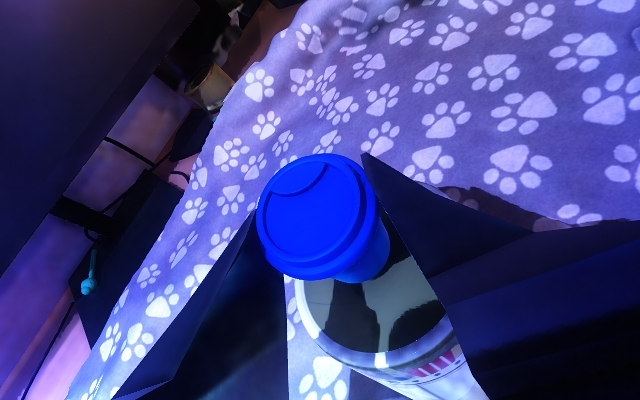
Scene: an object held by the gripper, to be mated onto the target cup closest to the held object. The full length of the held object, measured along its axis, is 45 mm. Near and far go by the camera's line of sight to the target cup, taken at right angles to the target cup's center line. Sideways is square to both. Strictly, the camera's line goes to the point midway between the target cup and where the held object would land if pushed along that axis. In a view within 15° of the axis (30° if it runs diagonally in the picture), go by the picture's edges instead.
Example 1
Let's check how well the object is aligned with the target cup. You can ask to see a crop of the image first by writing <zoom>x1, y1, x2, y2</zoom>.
<zoom>160, 40, 520, 400</zoom>
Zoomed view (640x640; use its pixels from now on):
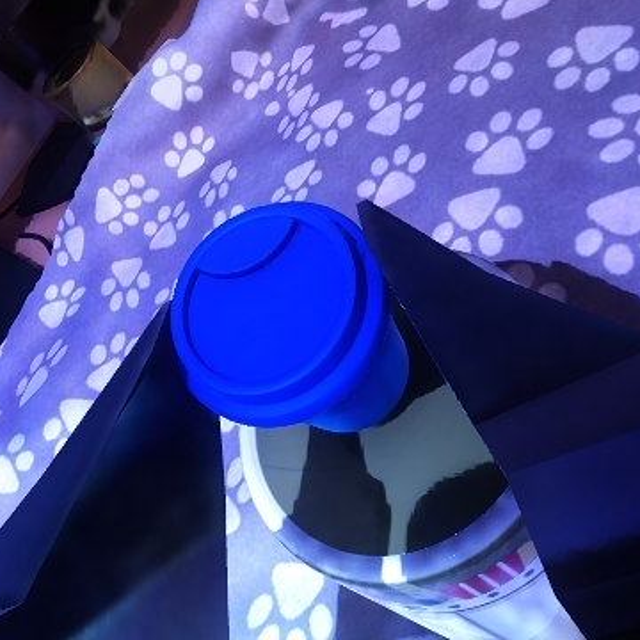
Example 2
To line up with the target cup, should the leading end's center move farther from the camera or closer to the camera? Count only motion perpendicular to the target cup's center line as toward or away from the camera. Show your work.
Leading end at (348, 370), target cup at (379, 394)
Gap along the axis ≈ 7.8 mm
Pushed straight on, it lands at (365, 383)
Its miss has a component of 17.8 px farther from the camera
Scale that way ≈ 3.79 px/mm
Offset = 17.8 / 3.79 = 4.7 mm
=> closer
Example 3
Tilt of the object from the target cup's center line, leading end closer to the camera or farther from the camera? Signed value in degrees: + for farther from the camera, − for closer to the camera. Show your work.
Leading end at (348, 370)
30 mm back along its center line: (294, 324)
If it were straight, that would be at (267, 308)
The difference has a component of 27.6 px closer to the camera
At about 3.92 px/mm, that's 27.6 / 3.92 = 7.0 mm
Its rear end leans asin(7.0 / 30) = 13° that way, so its leading end points farther from the camera
=> +13
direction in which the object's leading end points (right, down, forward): [0.40, 0.38, 0.83]
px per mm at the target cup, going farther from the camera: 3.9
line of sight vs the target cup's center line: 34°
